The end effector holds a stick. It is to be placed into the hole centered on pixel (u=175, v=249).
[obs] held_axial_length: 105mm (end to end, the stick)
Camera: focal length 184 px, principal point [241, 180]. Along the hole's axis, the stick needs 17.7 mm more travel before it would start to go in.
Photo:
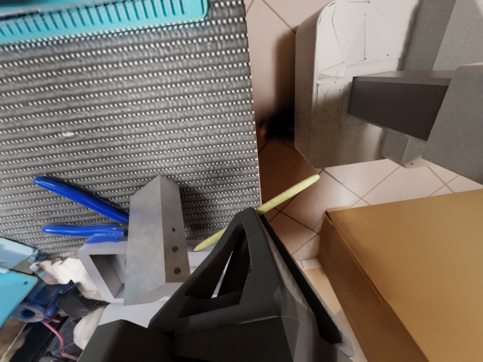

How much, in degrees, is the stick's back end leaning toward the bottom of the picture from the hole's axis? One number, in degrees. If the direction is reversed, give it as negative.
-1
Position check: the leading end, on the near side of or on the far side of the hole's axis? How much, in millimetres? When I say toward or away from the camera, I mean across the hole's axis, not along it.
Near side, 2.8 mm
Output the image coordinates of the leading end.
[194, 250]
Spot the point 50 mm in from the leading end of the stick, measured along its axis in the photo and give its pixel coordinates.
[247, 218]
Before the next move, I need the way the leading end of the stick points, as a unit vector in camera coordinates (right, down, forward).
[-0.80, 0.54, 0.25]
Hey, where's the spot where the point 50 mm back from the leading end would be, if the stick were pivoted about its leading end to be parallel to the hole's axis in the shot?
[247, 219]
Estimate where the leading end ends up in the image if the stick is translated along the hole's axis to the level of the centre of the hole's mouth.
[177, 259]
